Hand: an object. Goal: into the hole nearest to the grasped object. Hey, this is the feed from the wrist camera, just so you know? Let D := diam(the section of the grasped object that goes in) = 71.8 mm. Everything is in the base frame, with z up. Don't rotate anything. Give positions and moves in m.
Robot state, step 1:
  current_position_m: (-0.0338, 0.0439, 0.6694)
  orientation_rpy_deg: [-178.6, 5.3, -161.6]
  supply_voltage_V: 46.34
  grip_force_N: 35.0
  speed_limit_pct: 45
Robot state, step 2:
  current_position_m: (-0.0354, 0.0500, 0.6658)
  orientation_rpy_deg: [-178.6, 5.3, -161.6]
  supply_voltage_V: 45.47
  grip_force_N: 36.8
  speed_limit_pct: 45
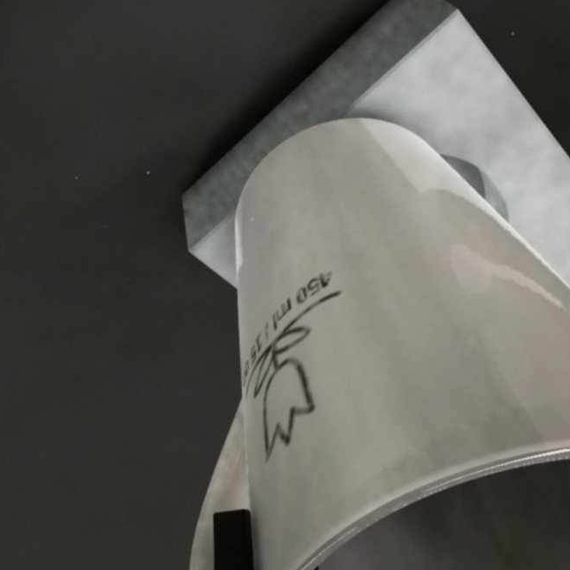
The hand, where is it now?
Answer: (-0.0354, 0.0500, 0.6658)
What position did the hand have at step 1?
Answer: (-0.0338, 0.0439, 0.6694)
